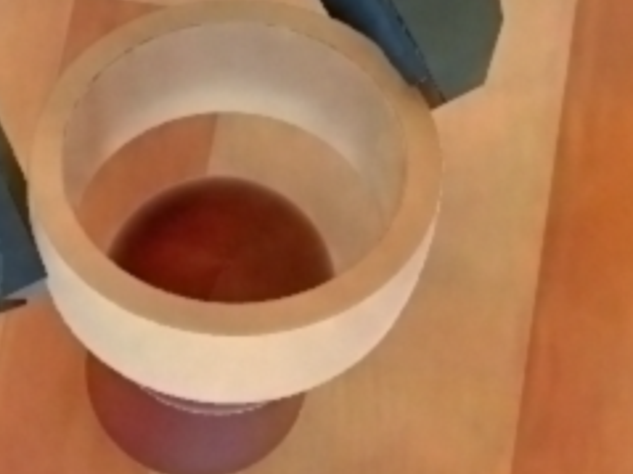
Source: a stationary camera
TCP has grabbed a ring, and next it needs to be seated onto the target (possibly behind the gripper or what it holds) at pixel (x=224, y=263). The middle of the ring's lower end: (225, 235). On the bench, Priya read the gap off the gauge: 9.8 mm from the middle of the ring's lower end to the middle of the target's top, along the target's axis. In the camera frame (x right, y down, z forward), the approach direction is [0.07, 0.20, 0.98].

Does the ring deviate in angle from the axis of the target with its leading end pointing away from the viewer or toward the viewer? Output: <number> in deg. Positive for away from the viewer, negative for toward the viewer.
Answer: -15

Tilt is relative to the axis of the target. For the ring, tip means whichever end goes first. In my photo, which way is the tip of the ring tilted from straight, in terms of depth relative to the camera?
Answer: Toward the camera

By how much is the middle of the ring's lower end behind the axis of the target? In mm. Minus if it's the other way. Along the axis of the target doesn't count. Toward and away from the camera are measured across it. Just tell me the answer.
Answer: 0.4
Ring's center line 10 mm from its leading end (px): (229, 184)
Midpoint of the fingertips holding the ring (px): (235, 216)
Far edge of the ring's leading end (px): (268, 90)
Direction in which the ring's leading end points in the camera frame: [0.09, 0.46, 0.88]
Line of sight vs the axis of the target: 15 degrees
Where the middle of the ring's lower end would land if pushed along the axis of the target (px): (219, 258)
